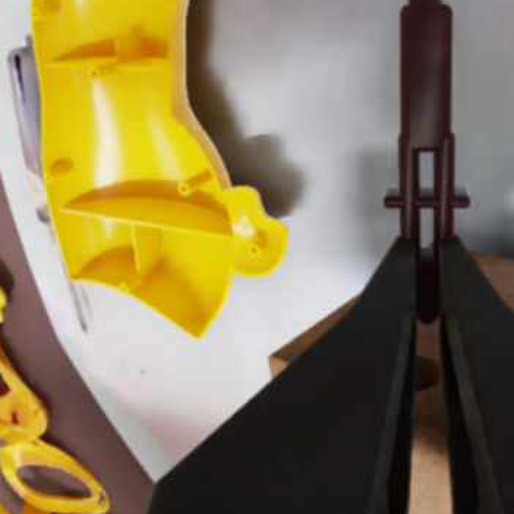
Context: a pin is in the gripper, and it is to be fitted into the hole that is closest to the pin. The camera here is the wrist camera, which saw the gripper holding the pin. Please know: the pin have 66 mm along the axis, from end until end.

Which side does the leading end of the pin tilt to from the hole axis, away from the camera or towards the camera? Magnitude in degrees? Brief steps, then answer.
If it were straight, the pin would be seen about 57° from end-on
It's seen about 57° from end-on
Its tail end leans 57 - 57 = 0°
Final answer: 0°
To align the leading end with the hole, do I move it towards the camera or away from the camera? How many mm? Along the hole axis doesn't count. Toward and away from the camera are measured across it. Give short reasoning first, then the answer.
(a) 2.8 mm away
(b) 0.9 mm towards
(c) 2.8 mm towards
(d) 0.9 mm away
Leading end at [427, 322], hole at [413, 372]
Gap along the axis ≈ 15.1 mm
Pushed straight in, it lands at [427, 380]
Its miss has a component of 7.8 px towards the camera
Scale that way ≈ 2.8 px/mm
Offset = 7.8 / 2.8 = 2.8 mm
Final answer: a
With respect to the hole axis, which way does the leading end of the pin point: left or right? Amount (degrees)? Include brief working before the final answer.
Leading end at [427, 322]
50 mm back along its center line: [426, 71]
If it were straight, that would be at [428, 71]
The difference has a component of 2.9 px left
At about 5.83 px/mm, that's 2.9 / 5.83 = 0.5 mm
Its tail end leans asin(0.5 / 50) = 1° that way, so its leading end points right
Final answer: 1° right
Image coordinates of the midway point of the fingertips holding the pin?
[427, 257]
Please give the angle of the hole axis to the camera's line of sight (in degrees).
52
